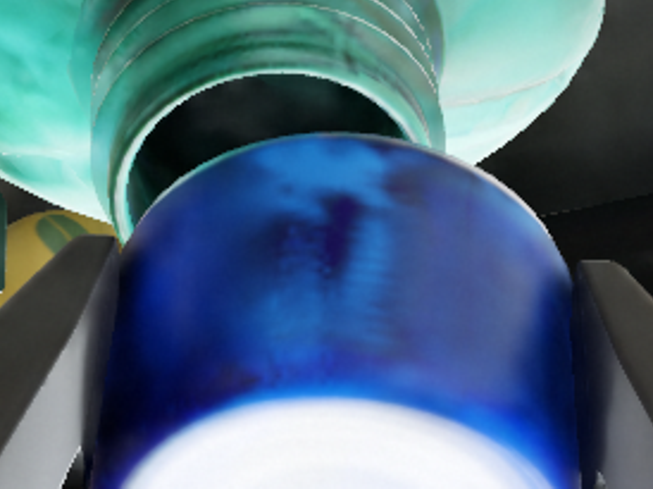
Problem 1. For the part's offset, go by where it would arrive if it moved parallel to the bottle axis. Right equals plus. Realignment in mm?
-4 mm

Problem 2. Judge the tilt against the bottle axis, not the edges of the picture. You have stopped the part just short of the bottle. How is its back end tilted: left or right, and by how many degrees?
Left, 7.9°

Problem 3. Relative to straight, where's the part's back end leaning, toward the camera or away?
It's leaning away from the camera.
